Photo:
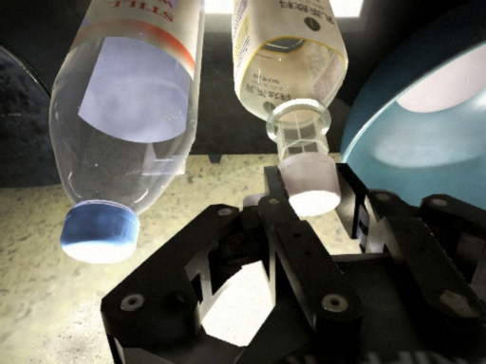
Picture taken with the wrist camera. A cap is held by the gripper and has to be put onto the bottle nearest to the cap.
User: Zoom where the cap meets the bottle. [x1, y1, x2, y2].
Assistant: [270, 130, 370, 230]
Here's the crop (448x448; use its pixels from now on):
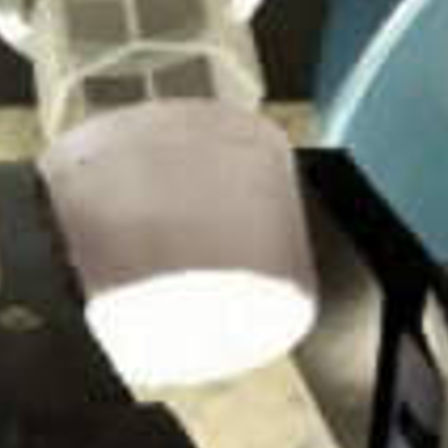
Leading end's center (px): [158, 174]
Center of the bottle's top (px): [151, 113]
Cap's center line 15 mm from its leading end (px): [177, 292]
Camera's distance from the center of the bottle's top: 16.4 cm
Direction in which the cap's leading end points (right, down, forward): [-0.04, -0.86, 0.51]
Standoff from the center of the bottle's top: 1.9 mm
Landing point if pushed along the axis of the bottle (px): [156, 160]
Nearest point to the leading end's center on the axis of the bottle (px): [153, 126]
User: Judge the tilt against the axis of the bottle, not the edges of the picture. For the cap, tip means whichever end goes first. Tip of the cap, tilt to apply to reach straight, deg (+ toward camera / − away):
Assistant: -4°
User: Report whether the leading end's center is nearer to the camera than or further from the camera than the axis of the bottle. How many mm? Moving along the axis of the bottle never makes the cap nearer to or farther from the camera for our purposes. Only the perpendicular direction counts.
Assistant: Further, 8.7 mm
